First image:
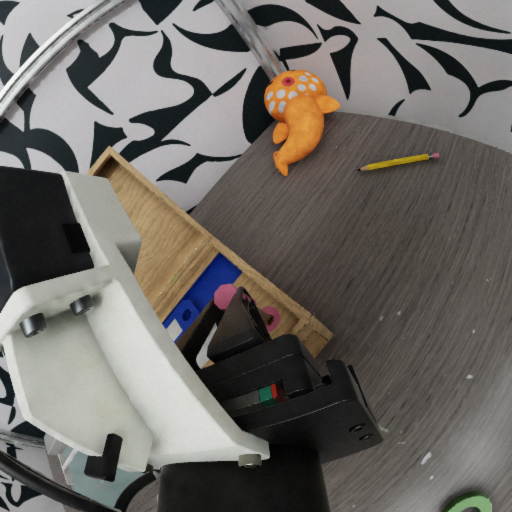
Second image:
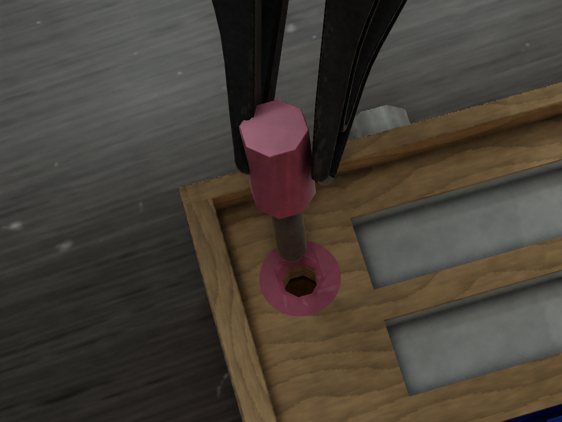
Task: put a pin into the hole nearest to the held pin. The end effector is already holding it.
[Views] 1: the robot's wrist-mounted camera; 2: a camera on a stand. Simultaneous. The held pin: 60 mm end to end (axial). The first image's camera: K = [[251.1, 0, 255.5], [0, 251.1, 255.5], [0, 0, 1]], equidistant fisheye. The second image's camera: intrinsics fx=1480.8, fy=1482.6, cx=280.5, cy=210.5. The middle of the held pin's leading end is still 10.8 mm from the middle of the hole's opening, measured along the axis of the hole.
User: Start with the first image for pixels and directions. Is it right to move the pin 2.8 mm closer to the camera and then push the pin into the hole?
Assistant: No. That move goes the wrong way. Tilt the pin's back end 6 deg farther from the camera, pivoting on its leading end. Shift the pin 2.8 mm farther from the camera. Then push it straight in.
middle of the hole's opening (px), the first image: x=267, y=318
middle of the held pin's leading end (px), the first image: x=264, y=316
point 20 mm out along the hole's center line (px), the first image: x=256, y=312
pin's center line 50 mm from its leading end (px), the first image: x=233, y=300
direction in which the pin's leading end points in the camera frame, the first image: [0.40, 0.40, 0.82]
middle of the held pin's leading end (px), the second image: x=292, y=254
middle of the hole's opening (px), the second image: x=300, y=278
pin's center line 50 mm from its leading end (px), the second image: x=277, y=151
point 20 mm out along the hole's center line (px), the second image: x=297, y=249
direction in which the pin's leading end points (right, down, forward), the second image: [0.08, 0.51, 0.86]
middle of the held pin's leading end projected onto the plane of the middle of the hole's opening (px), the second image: x=294, y=269
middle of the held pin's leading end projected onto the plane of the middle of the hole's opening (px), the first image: x=270, y=320
